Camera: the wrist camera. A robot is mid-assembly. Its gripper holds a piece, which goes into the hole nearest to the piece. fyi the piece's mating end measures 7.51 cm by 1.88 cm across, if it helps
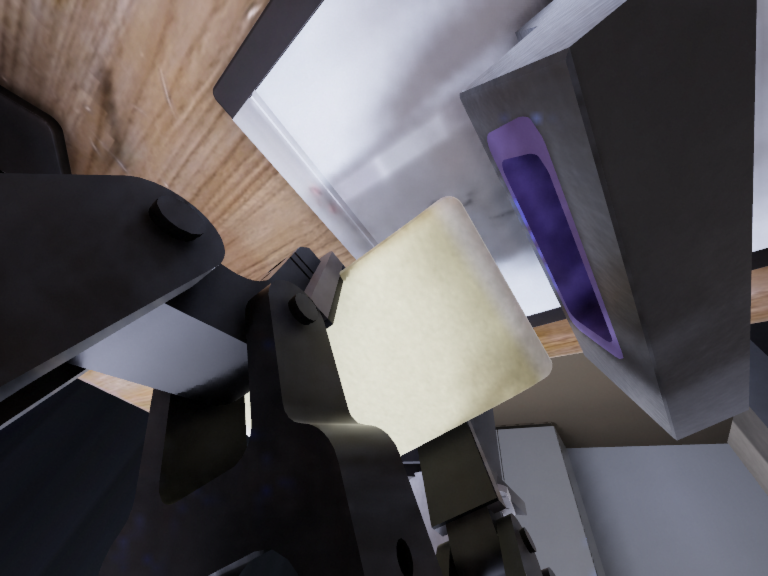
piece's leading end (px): (506, 288)
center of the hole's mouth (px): (561, 260)
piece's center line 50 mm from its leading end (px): (380, 368)
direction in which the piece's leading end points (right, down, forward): [0.81, -0.56, -0.16]
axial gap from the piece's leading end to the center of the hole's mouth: 19.4 mm
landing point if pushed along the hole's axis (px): (562, 252)
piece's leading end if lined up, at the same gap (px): (507, 294)
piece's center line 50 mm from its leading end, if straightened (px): (383, 367)
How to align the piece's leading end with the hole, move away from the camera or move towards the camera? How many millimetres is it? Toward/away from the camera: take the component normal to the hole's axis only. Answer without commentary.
away, 6.0 mm
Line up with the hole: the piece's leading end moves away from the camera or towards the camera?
away
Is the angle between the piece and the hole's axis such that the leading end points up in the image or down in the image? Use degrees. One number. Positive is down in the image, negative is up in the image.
0
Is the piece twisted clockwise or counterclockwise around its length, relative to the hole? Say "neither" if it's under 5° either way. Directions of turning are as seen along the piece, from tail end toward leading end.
counterclockwise
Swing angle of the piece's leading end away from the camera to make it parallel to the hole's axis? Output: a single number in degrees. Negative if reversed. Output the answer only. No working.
-4
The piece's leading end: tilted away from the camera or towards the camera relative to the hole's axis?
away
